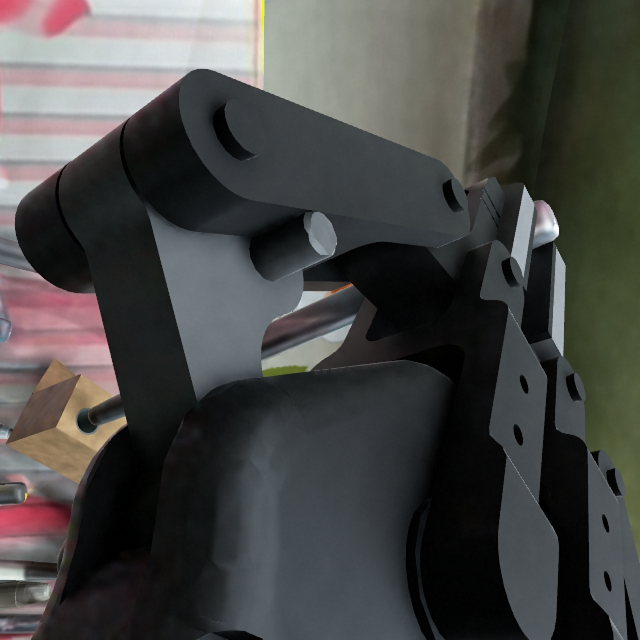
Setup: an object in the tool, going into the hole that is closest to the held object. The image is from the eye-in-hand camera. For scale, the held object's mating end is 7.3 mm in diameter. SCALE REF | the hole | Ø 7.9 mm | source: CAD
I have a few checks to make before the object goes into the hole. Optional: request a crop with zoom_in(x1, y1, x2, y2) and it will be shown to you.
zoom_in(40, 360, 140, 460)
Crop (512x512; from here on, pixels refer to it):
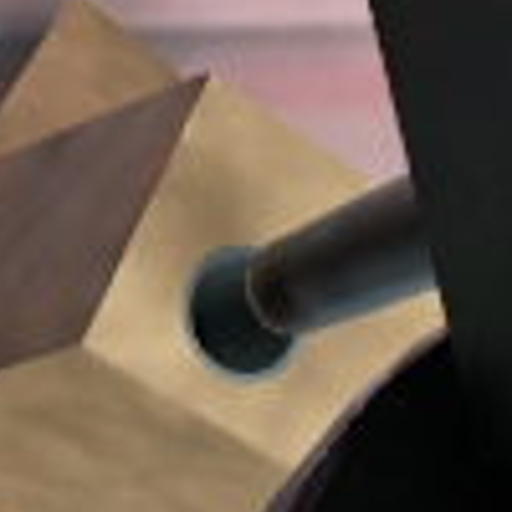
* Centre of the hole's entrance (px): [244, 313]
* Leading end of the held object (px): [280, 292]
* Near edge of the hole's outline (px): [193, 330]
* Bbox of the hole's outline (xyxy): [190, 254, 297, 373]
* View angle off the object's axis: 41.2 deg
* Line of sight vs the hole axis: 34.7 deg
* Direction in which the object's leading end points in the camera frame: [-0.81, 0.35, 0.47]
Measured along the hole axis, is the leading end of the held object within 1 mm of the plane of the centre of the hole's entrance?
No
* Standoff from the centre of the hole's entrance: 6 mm
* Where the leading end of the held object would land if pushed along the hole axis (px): [230, 309]
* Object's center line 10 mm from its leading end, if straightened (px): [372, 261]
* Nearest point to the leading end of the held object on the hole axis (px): [294, 296]
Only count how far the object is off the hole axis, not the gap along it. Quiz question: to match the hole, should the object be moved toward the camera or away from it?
Away from it
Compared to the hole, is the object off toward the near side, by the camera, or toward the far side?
Toward the near side, 1 mm.
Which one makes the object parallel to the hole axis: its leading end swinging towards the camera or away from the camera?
Away
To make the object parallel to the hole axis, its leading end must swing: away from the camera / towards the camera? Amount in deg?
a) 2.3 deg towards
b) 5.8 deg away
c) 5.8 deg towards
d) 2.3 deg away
b
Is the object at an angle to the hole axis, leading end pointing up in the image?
No
